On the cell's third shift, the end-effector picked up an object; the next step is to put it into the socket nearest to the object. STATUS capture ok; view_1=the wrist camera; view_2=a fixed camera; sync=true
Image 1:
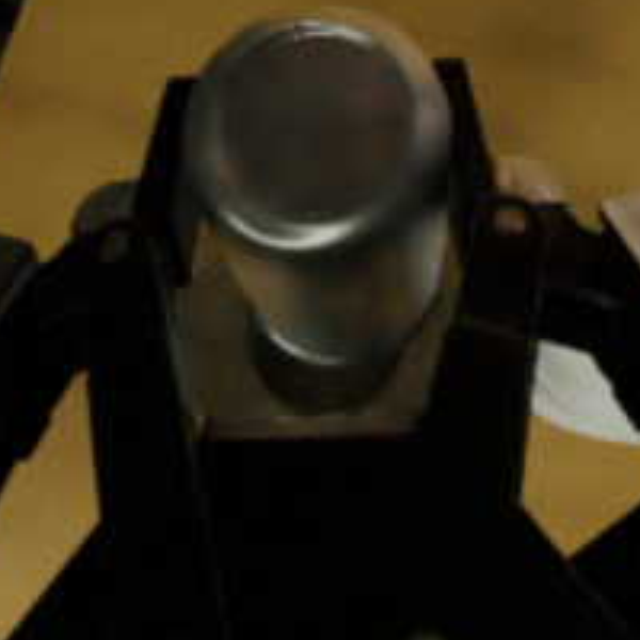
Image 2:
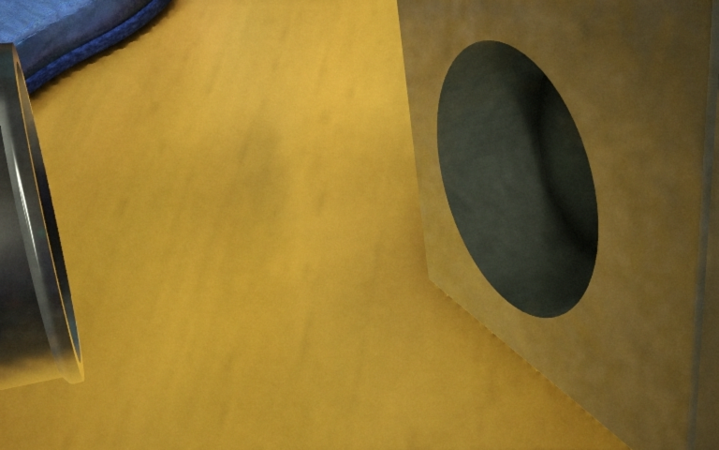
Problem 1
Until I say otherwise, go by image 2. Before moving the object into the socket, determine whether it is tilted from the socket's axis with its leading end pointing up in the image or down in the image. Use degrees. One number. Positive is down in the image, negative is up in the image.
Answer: 4

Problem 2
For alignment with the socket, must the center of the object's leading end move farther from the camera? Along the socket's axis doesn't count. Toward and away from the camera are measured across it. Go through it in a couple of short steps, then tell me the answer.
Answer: Image 2: leading end at (51, 215), socket at (503, 183)
Image 1: leading end at (341, 247), socket at (326, 319)
Let g be the gap along the axis, d the offset away from image 2's camera, and s the offset downward in image 2
s ≈ -16.5 mm
In image 2 it looks 74.6 mm out along the axis: 0.87 g + 0.49 d + 0.03 s = 74.6
In image 1 it looks 9.2 mm across the axis (right is positive): 0.8 d - 0.6 s = 9.2
Solving: g = 86.8 mm, d = -0.9 mm
Answer: Yes

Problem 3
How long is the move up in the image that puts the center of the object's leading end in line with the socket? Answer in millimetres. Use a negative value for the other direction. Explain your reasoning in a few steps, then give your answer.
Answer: Leading end at (51, 215), socket at (503, 183)
Gap along the axis ≈ 86.7 mm
Pushed straight in, it lands at (486, 106)
Its miss has a component of 78.5 px up in the image
Scale that way ≈ 4.76 px/mm
Offset = 78.5 / 4.76 = 16.5 mm
Answer: -16.5
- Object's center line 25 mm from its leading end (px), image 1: (334, 216)
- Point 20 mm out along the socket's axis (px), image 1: (320, 299)
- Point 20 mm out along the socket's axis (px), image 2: (419, 207)
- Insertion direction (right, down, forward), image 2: [0.92, -0.27, 0.29]
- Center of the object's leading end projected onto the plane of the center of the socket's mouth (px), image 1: (361, 351)

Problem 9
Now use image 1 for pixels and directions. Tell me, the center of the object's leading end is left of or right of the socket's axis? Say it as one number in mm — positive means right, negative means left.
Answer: 9.9

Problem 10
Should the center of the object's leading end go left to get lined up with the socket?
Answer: Yes
